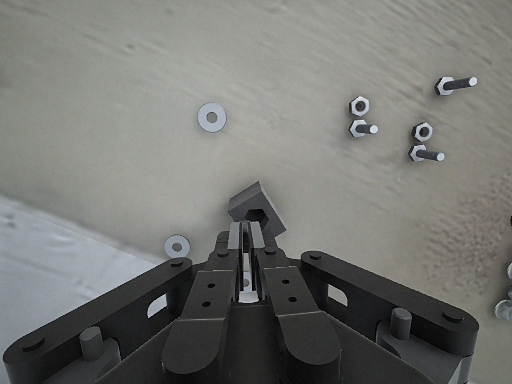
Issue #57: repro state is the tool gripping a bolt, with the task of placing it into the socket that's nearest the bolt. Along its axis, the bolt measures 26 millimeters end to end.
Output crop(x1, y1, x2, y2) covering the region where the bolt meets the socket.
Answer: crop(190, 170, 290, 270)
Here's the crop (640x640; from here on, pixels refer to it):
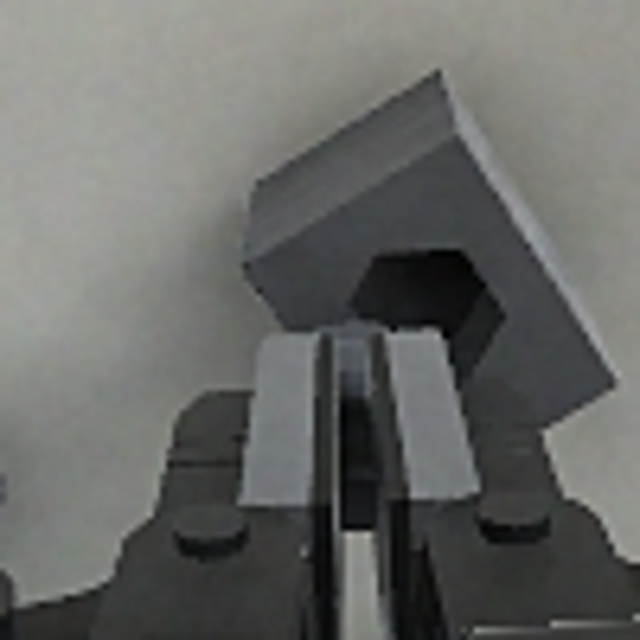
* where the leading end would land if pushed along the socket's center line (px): (351, 351)
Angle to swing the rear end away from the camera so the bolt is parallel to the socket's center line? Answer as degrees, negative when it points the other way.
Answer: -1
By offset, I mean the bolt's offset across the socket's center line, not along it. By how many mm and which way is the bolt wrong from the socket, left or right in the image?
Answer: 7 mm left
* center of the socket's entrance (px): (420, 321)
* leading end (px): (352, 379)
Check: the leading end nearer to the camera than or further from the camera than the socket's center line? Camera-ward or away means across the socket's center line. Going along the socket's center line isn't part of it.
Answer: further
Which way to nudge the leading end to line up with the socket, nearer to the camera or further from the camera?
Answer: nearer
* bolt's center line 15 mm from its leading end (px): (355, 444)
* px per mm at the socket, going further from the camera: 9.2
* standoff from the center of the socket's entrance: 8 mm
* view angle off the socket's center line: 20 degrees
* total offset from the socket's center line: 8 mm
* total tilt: 1 degree
